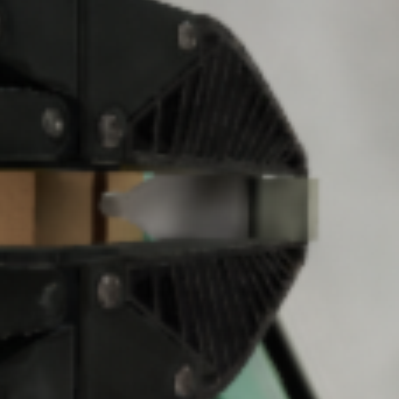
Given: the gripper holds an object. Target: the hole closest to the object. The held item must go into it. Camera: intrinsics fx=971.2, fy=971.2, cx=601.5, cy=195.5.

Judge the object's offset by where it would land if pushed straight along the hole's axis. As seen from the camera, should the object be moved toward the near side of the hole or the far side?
far
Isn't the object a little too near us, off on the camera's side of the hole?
Yes
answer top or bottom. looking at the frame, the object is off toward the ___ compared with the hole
top
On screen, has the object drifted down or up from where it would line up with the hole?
Up
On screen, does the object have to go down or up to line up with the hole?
Down
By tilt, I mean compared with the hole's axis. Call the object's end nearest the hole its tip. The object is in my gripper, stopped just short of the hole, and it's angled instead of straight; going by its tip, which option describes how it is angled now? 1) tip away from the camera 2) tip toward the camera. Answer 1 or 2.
1
